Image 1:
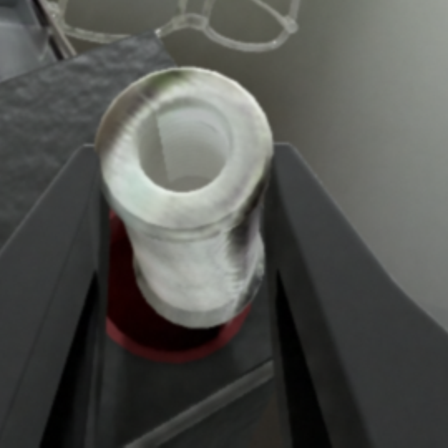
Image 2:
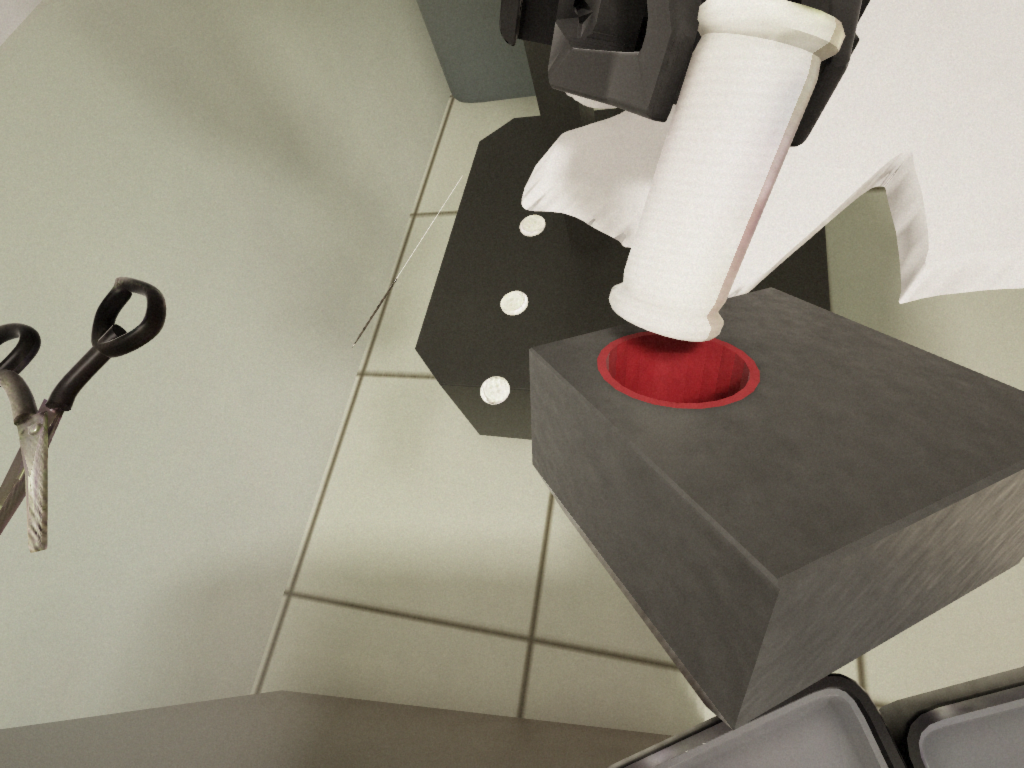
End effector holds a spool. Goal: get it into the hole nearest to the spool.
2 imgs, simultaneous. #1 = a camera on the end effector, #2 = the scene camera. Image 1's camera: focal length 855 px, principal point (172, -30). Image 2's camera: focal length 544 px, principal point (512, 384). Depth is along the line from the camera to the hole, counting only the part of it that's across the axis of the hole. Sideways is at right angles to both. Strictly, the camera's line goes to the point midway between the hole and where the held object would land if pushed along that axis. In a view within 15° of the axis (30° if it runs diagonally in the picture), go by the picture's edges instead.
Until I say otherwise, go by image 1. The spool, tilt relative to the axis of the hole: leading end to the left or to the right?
Right
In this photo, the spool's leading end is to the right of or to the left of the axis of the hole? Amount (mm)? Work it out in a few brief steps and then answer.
Leading end at (199, 260), hole at (169, 269)
Gap along the axis ≈ 9.2 mm
Pushed straight in, it lands at (188, 279)
Its miss has a component of 21.7 px to the right
Scale that way ≈ 5.8 px/mm
Offset = 21.7 / 5.8 = 3.7 mm
So: Right, 3.7 mm
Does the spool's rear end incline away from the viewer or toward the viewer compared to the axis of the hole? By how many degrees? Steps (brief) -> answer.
Leading end at (199, 260)
30 mm back along its center line: (188, 201)
If it were straight, that would be at (243, 183)
The difference has a component of 39.5 px toward the viewer
At about 6.51 px/mm, that's 39.5 / 6.51 = 6.1 mm
Its rear end leans asin(6.1 / 30) = 12° that way, so its leading end points away from the viewer
So: Toward, 12°
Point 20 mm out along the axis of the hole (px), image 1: (191, 224)
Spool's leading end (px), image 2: (661, 318)
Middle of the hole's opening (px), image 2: (675, 364)
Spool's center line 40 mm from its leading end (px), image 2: (748, 86)
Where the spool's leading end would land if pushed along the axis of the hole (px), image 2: (657, 360)
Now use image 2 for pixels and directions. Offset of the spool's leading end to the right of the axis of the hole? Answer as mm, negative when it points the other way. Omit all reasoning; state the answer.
-3.7
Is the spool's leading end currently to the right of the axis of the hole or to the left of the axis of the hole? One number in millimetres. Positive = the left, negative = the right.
+3.7
